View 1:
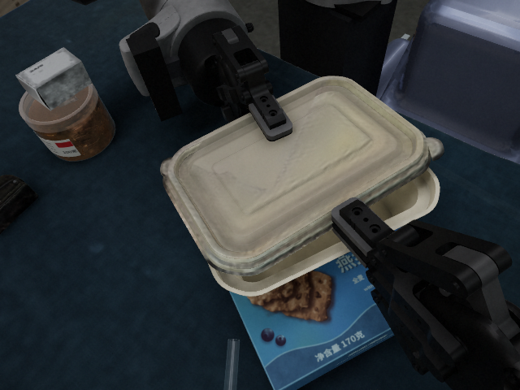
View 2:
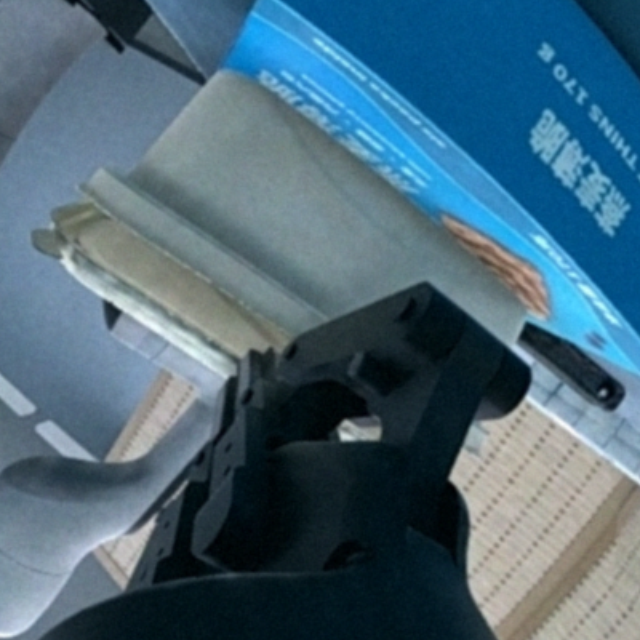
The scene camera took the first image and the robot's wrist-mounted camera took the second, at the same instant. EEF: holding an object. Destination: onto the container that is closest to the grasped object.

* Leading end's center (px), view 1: x=292, y=162
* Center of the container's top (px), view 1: x=304, y=184
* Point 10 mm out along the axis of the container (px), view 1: x=305, y=177
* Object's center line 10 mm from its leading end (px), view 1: x=291, y=153
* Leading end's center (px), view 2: x=264, y=319
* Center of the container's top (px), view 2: x=282, y=310
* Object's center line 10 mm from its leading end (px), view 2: x=251, y=337
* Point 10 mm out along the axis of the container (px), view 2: x=267, y=330
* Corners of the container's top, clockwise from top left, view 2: x=61, y=186, x=103, y=179, x=387, y=371, x=506, y=483
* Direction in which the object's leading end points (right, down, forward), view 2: [0.58, -0.77, -0.26]
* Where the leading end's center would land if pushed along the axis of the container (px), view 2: x=276, y=302
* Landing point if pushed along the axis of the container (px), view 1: x=292, y=169
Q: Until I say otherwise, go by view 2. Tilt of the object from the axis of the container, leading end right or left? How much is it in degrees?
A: 1° right
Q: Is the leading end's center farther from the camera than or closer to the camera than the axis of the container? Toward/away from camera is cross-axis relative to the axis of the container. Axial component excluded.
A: Farther
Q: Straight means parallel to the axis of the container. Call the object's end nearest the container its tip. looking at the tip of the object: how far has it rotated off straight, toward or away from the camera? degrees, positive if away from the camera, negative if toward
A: -6°
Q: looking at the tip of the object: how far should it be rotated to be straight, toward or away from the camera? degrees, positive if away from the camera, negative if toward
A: +6°
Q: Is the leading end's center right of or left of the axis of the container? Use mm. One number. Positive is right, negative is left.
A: -4
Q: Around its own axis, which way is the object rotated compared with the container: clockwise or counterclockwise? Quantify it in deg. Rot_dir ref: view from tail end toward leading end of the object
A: 6° counterclockwise
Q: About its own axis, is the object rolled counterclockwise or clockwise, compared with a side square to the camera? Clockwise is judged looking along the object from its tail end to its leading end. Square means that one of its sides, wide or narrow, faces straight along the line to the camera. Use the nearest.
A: Clockwise
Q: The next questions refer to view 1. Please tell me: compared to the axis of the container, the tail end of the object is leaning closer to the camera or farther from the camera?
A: Farther
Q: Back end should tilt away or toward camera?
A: toward
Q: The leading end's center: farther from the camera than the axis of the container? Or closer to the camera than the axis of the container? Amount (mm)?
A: 14 mm farther
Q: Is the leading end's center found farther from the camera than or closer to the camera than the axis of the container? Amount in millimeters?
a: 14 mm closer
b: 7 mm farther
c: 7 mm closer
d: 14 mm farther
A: d
